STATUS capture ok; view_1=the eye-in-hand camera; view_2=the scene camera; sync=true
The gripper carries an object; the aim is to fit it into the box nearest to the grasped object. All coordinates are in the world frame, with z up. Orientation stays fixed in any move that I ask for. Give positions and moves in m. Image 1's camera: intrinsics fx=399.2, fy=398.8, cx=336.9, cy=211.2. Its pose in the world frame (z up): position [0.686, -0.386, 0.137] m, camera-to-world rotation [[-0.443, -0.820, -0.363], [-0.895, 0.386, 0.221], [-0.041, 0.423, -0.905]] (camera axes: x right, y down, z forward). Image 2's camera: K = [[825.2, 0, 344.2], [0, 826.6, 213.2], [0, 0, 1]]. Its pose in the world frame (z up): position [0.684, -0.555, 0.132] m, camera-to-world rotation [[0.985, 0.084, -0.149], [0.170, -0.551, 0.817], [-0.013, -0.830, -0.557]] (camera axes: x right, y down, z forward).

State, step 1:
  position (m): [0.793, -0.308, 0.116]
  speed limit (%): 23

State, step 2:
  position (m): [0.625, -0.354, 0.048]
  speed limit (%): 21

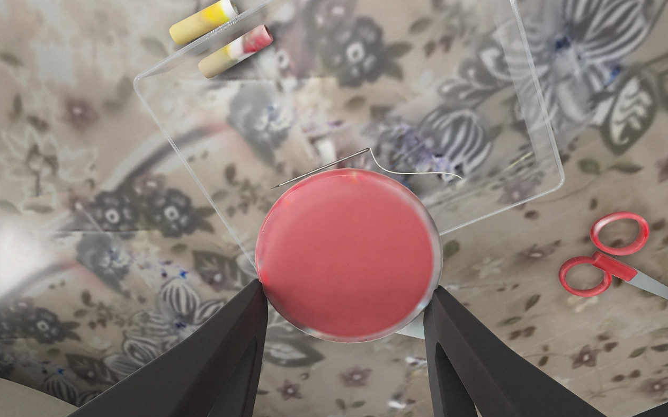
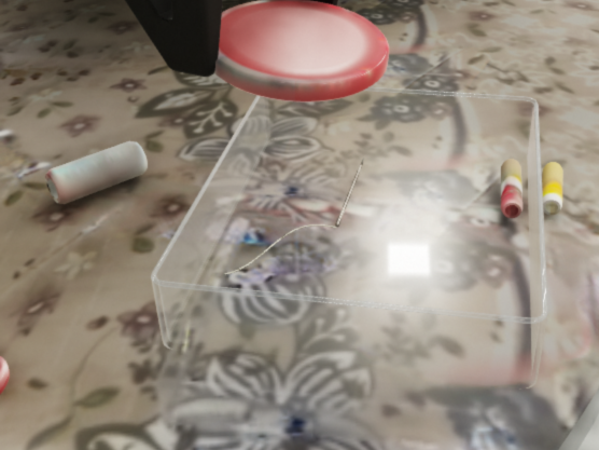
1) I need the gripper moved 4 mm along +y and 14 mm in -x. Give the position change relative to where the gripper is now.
[-0.014, 0.004, 0.000]
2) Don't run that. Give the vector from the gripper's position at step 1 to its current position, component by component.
[-0.168, -0.046, -0.068]
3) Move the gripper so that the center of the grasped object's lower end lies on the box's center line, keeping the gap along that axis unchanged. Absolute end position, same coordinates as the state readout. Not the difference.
[0.648, -0.366, 0.048]
